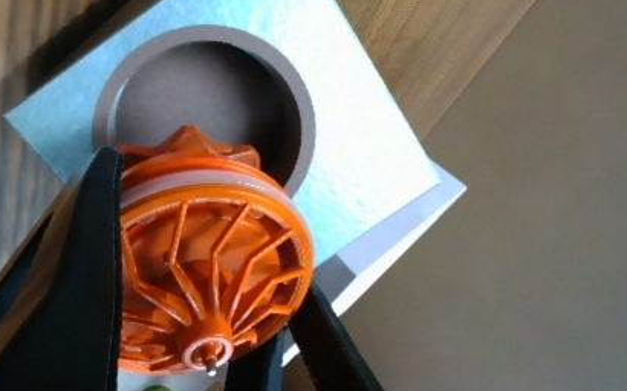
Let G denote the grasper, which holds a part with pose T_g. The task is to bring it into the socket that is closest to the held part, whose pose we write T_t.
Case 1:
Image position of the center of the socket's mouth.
(206, 139)
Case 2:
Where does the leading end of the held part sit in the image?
(178, 214)
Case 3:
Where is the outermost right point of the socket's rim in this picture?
(301, 124)
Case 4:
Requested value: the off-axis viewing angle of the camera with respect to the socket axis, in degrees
17°
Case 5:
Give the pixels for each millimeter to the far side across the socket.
3.4
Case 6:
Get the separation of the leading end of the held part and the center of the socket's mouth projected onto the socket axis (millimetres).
14.1 mm
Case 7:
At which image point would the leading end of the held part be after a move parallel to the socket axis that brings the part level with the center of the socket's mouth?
(177, 191)
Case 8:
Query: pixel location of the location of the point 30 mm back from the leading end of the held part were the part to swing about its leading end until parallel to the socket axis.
(182, 295)
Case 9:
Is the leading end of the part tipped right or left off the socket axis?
left
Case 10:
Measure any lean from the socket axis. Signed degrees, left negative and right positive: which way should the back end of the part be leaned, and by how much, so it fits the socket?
-5°
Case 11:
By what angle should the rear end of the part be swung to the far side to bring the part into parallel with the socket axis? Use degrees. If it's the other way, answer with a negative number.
-13
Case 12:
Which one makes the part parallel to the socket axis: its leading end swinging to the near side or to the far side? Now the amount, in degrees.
far side, 13°
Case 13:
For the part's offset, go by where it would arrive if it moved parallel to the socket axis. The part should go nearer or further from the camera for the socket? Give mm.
Nearer, 14.1 mm.
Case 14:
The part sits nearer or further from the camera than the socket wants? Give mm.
Further, 14.1 mm.
